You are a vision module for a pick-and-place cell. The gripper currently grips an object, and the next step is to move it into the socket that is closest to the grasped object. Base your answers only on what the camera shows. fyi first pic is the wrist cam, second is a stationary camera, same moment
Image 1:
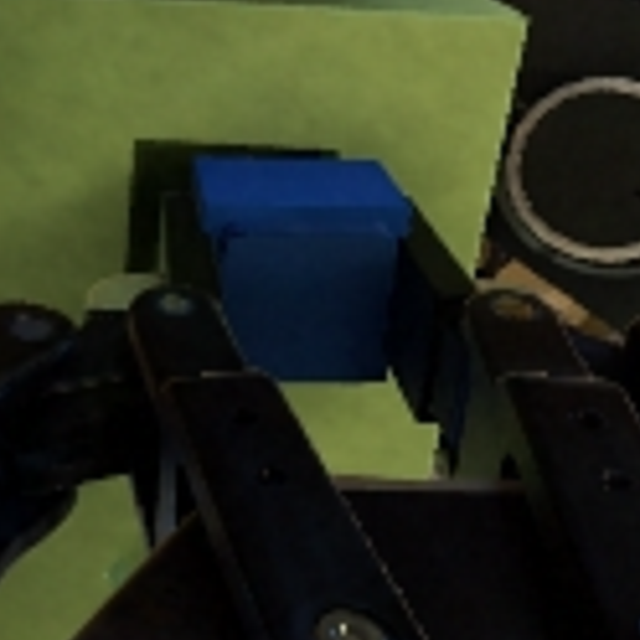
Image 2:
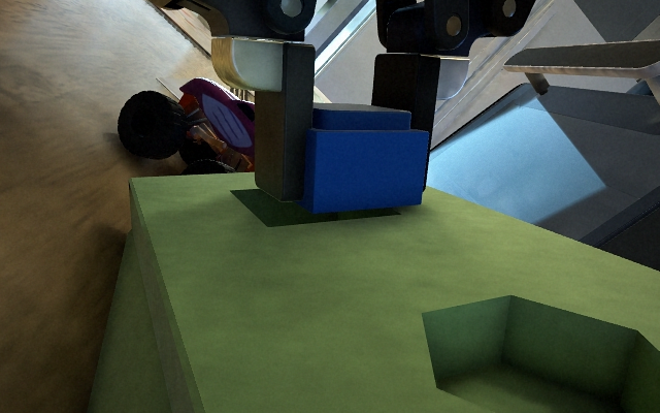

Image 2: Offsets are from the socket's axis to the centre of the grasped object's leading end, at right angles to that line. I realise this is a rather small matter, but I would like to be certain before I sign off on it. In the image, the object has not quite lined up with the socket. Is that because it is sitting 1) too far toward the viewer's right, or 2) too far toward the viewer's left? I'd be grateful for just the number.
1

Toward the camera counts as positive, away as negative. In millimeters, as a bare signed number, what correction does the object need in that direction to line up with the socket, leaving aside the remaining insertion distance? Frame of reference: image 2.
4.2
